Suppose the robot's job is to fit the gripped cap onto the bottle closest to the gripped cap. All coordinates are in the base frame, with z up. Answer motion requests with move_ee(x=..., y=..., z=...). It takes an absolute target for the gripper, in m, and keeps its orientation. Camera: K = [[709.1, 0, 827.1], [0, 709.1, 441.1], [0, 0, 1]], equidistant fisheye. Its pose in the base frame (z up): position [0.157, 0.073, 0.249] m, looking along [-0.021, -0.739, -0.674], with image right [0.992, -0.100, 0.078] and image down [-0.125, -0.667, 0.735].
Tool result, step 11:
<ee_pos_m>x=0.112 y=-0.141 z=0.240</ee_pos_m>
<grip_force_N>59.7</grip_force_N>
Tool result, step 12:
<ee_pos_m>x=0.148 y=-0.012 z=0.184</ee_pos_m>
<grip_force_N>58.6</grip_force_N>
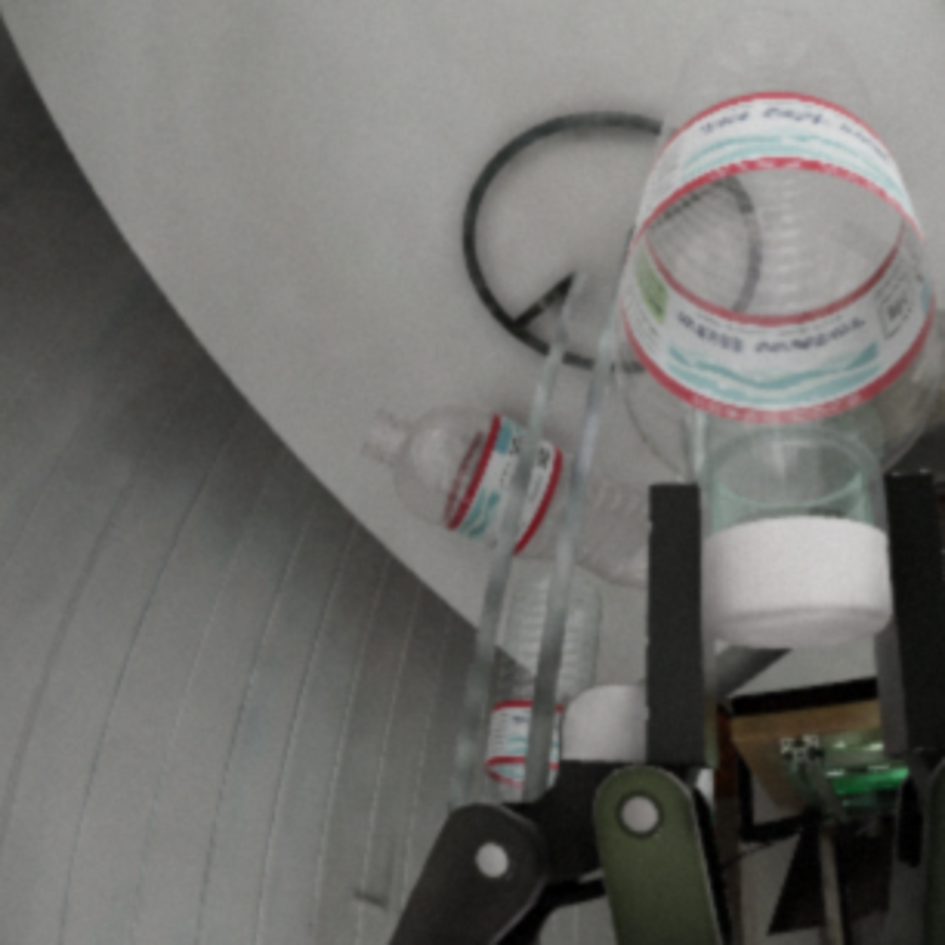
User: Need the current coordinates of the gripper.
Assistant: x=0.148 y=-0.012 z=0.184
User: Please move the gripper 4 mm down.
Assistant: move_ee(x=0.148, y=-0.012, z=0.180)
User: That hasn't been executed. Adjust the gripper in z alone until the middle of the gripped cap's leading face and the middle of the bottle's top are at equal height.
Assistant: move_ee(x=0.148, y=-0.012, z=0.173)
